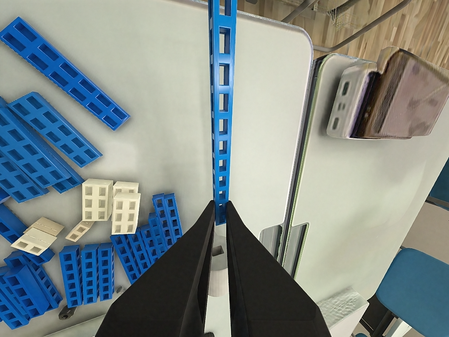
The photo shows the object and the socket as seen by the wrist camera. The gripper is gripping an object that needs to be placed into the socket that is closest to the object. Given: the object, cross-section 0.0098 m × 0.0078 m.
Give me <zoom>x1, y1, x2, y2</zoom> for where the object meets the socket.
<zoom>150, 160, 280, 290</zoom>
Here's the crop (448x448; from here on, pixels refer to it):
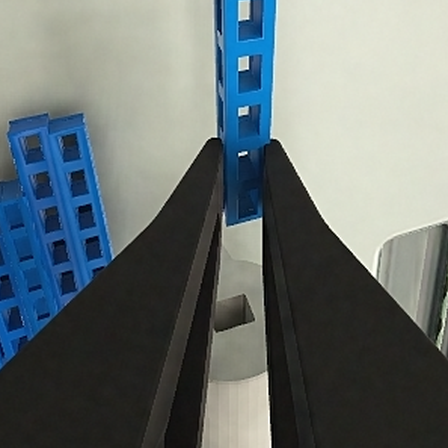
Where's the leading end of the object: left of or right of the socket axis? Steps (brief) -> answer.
Leading end at [242, 209], socket at [230, 312]
Gap along the axis ≈ 40.9 mm
Pushed straight in, it lands at [241, 337]
Its miss has a component of 10.9 px right
Scale that way ≈ 3.71 px/mm
Offset = 10.9 / 3.71 = 2.9 mm
Answer: right
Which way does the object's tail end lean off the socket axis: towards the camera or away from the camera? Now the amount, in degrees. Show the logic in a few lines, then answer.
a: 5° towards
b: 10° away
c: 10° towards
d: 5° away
If it were straight, the object would be seen about 51° from end-on
It's seen about 41° from end-on
Its tail end leans 51 - 41 = 10° towards the camera, so its leading end points away from the camera
Answer: c
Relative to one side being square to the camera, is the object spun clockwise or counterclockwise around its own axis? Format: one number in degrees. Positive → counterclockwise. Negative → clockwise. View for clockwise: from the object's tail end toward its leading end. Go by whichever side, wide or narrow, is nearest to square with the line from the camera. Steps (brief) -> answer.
Across its leading end, its midline runs from [222, 214] to [262, 204]
Square to the camera, that would run from [221, 209] to [263, 209]
So it's rolled about 18° counterclockwise
Answer: 18
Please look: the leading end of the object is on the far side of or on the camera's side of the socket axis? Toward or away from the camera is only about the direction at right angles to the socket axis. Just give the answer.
camera's side
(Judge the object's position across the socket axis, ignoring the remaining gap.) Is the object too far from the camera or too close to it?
Too close to the camera, by 7.5 mm.
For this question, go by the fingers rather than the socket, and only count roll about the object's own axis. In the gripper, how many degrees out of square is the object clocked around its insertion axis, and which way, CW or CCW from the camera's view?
19° CCW
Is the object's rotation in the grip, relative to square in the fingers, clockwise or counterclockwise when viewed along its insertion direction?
Counterclockwise
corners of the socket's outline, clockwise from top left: [206, 304], [245, 293], [255, 320], [215, 333]
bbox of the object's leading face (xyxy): [218, 192, 267, 227]
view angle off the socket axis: 41°
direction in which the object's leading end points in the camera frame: [-0.02, 0.87, 0.49]
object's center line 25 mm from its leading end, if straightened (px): [243, 114]
